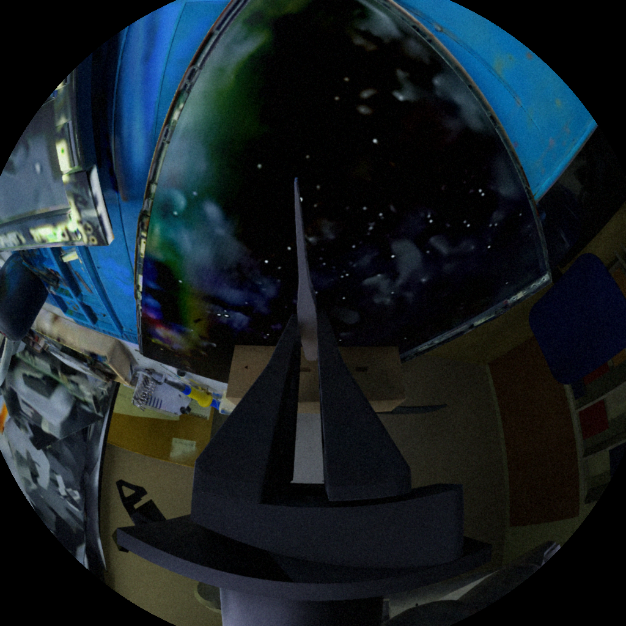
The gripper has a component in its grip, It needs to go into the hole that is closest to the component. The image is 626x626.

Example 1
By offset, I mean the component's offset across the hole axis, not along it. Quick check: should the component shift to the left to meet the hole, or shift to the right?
It should shift to the left.
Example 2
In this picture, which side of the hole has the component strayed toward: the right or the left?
It has strayed toward the right.
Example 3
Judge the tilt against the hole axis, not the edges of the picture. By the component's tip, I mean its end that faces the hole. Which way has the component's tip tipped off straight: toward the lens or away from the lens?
Away from the lens, by 6°.
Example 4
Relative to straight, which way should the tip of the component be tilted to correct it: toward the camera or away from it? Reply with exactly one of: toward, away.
toward
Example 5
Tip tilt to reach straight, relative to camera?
6° toward the camera.
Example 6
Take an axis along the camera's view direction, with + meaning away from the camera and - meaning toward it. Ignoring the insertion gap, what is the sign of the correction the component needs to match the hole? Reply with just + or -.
-
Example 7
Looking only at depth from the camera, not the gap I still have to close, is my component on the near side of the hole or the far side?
It's on the far side.
